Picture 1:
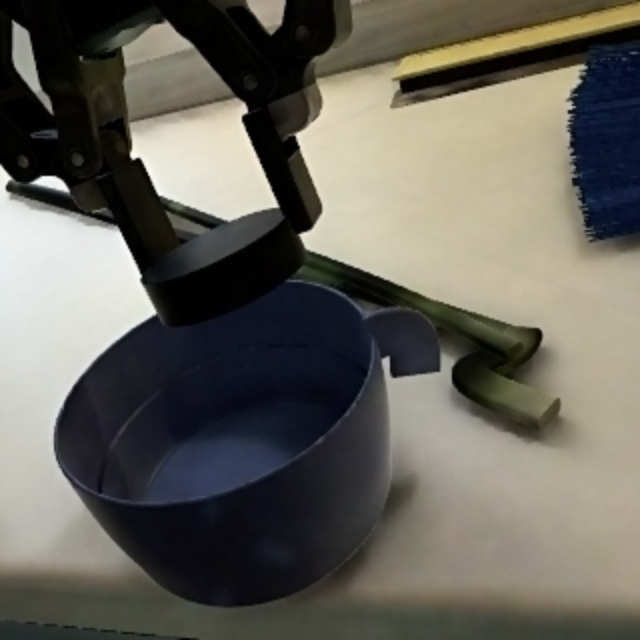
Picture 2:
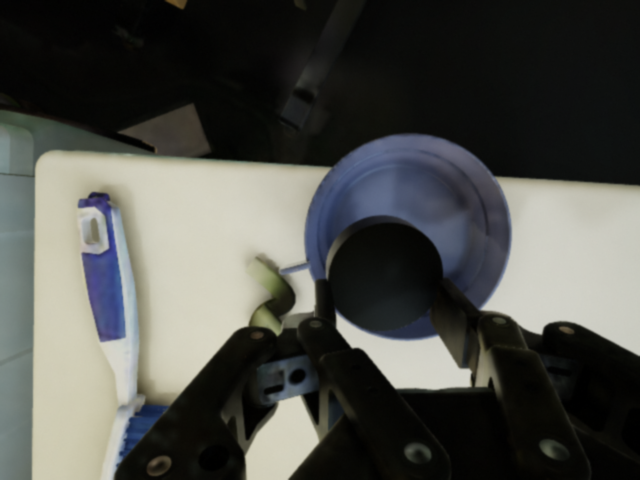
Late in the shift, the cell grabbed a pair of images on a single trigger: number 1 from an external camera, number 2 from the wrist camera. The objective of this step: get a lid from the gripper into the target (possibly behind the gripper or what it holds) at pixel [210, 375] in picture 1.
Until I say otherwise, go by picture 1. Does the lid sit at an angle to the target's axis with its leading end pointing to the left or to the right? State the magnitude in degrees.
Right, 4°
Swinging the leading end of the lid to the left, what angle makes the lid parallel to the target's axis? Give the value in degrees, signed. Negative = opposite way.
+4
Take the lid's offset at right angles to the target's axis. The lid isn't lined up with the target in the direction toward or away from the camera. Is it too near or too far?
Too far
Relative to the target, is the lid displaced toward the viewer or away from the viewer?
Away from the viewer
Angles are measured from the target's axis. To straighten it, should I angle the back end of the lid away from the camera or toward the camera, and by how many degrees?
Toward the camera, 14 degrees
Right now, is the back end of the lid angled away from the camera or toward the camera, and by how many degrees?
Away from the camera, 14 degrees
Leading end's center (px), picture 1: (233, 286)
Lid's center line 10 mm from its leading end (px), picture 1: (220, 257)
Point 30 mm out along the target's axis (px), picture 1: (177, 298)
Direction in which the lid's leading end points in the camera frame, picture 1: [0.42, 0.87, 0.24]
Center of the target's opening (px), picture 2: (405, 239)
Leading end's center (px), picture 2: (379, 267)
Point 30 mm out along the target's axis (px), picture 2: (412, 246)
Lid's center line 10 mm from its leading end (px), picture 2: (383, 275)
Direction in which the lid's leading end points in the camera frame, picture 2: [-0.05, -0.28, 0.96]
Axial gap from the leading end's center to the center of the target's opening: 24.9 mm
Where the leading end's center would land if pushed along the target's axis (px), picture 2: (377, 259)
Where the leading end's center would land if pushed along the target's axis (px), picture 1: (258, 350)
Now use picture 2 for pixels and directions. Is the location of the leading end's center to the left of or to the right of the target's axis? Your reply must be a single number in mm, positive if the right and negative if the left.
-14.1
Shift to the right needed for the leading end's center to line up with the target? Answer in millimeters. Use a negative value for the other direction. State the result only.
+14.1
